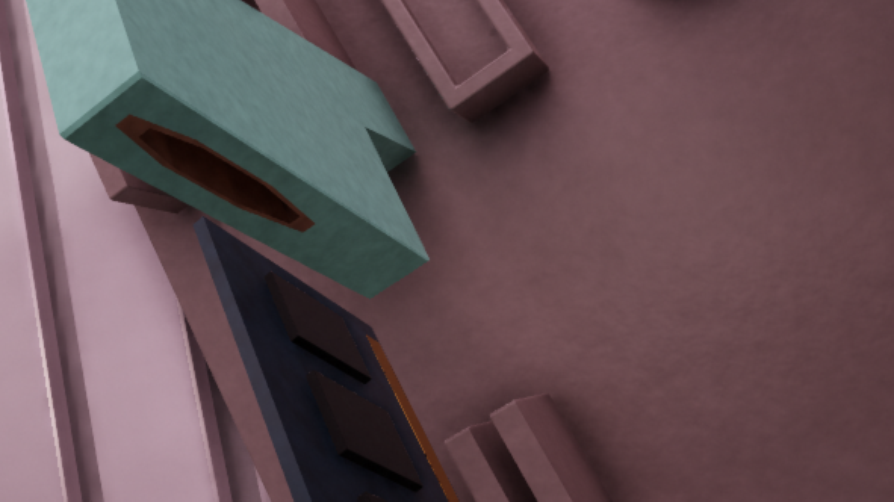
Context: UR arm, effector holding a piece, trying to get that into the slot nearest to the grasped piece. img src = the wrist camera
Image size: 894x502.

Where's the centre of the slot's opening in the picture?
(226,180)
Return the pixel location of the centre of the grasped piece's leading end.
(289,279)
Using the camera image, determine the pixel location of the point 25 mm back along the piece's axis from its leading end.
(377,472)
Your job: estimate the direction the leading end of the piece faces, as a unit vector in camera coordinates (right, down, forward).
[-0.34, -0.62, 0.71]
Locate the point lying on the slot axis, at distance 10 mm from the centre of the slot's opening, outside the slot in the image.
(250,243)
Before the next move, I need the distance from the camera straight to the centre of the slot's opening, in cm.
12.5 cm
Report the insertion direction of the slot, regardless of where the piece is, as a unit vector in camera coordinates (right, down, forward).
[-0.33, -0.75, 0.57]
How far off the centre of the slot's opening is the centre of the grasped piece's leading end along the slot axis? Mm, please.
20.4 mm
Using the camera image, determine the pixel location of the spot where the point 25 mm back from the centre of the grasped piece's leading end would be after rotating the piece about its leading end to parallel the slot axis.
(373,496)
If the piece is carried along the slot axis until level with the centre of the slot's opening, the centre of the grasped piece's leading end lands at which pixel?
(236,141)
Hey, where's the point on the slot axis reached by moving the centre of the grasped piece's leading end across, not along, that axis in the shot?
(277,316)
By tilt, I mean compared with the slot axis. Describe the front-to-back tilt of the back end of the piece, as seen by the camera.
Leaning toward the camera
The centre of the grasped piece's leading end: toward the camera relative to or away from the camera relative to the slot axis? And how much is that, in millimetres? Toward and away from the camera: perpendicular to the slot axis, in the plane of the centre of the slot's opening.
toward, 6.7 mm
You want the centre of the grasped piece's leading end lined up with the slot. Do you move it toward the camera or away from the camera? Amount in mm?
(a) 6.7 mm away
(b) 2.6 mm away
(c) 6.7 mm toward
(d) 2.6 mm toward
a
